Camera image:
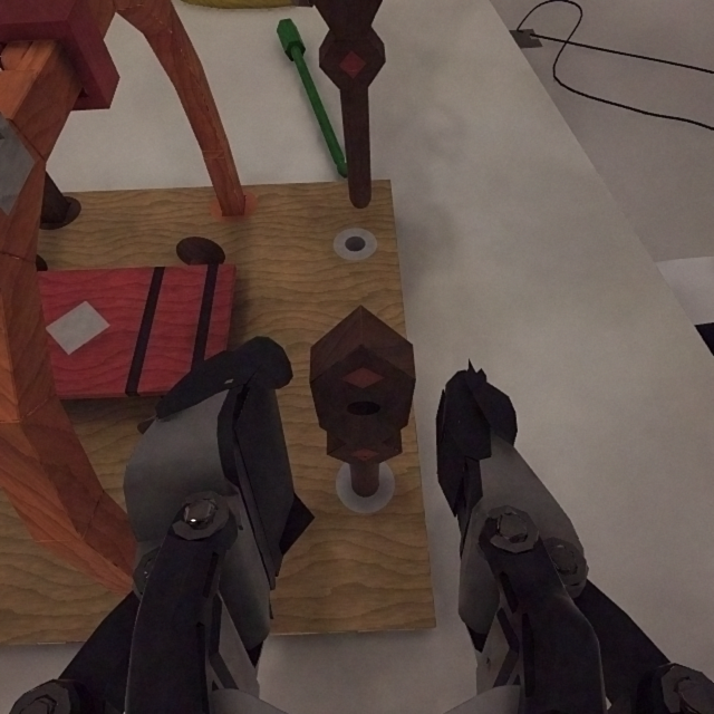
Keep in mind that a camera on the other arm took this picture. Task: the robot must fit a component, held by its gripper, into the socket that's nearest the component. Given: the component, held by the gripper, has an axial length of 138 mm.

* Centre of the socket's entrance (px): [355, 243]
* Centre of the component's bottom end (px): [360, 202]
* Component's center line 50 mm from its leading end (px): [355, 114]
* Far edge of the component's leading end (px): [360, 194]
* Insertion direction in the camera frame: [0.02, 0.51, 0.86]
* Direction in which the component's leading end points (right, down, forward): [0.05, 0.41, 0.91]
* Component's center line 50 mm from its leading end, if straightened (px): [359, 105]
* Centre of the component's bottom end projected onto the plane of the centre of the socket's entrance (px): [361, 242]

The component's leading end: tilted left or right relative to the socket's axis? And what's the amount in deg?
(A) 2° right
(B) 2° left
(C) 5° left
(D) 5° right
A

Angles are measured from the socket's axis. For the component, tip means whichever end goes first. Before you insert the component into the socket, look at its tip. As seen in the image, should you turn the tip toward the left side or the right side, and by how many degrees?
The left side, 2 degrees

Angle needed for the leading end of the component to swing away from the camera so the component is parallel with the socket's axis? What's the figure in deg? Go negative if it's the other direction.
-6

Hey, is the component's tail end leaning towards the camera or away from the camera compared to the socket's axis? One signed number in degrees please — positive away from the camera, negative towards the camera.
-6
